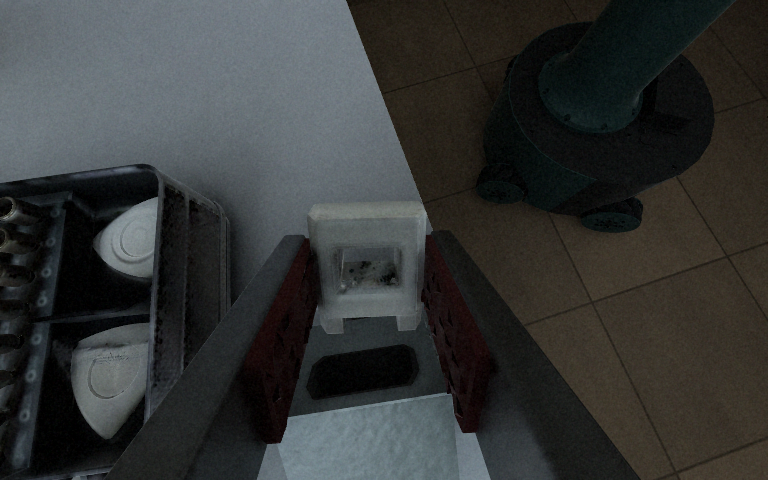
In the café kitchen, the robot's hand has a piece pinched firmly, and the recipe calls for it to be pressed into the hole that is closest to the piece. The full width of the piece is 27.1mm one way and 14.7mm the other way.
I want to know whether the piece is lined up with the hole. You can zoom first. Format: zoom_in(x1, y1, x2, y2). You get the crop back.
zoom_in(230, 150, 510, 430)
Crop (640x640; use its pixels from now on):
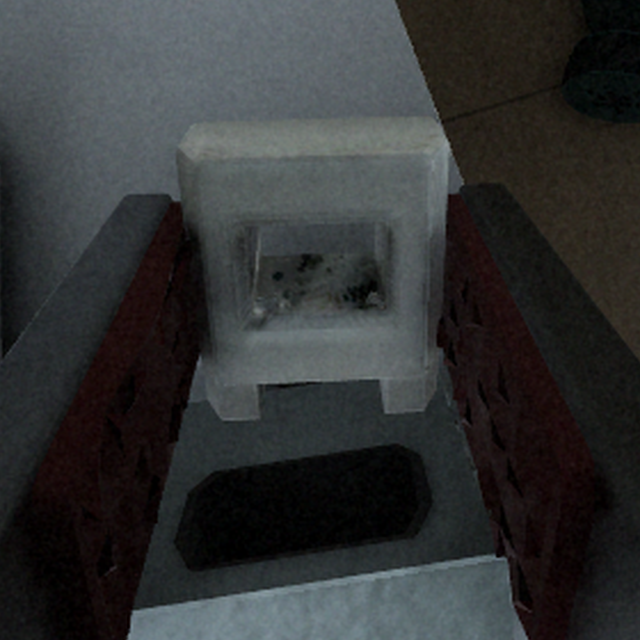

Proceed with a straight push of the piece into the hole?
Not yet. Swing the piece's tail end 6 degrees left and 9 degrees to the far side, pivoting on its leading end. Shift the piece 4.5 mm left and 1.2 mm to the near side. Then slide it straight in.

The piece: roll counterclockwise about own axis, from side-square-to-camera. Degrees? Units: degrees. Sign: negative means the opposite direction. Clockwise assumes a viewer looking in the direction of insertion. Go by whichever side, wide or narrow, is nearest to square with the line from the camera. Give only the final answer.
-1
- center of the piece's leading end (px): [323, 394]
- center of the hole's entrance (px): [304, 501]
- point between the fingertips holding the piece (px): [318, 261]
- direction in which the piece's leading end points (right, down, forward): [0.02, 0.92, 0.39]
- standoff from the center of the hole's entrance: 13.4 mm
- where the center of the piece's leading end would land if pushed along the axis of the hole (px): [338, 486]
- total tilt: 10 degrees
